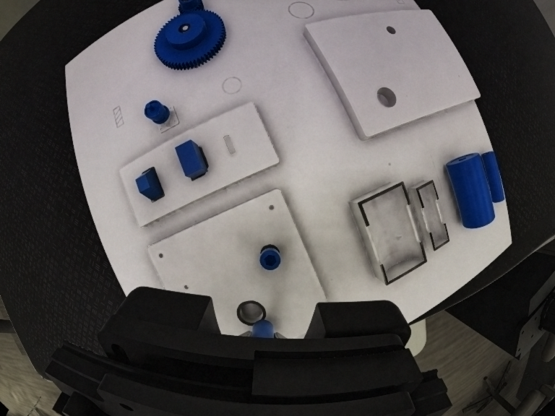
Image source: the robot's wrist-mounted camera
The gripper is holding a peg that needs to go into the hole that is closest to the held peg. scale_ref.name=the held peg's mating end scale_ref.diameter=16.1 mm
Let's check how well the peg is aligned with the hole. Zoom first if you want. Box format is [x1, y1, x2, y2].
[210, 260, 310, 360]
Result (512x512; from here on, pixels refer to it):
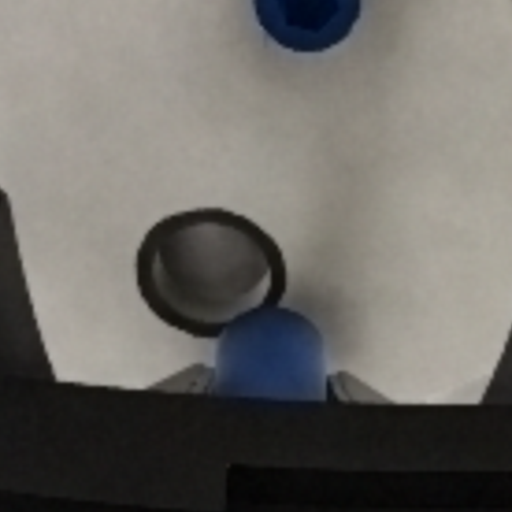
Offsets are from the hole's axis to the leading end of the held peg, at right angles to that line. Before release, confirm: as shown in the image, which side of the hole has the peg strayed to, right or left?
Right
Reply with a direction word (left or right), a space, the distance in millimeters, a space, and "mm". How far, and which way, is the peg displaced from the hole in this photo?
right 10 mm
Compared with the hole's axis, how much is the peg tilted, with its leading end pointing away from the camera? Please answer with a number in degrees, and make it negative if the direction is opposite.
+9.9
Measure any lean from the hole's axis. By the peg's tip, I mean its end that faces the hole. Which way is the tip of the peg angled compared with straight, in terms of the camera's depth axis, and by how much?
Away from the camera, 9.9°
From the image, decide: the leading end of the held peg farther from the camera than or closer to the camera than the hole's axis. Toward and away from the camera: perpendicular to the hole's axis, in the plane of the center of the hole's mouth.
farther
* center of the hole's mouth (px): [211, 275]
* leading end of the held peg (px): [271, 355]
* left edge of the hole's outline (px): [152, 268]
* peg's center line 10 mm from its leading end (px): [269, 381]
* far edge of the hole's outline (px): [206, 325]
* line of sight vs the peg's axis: 21.6°
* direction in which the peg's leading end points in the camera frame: [-0.04, 0.12, 0.99]
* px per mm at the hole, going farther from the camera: 5.9
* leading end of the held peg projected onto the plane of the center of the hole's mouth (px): [271, 339]
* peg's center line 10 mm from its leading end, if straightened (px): [269, 392]
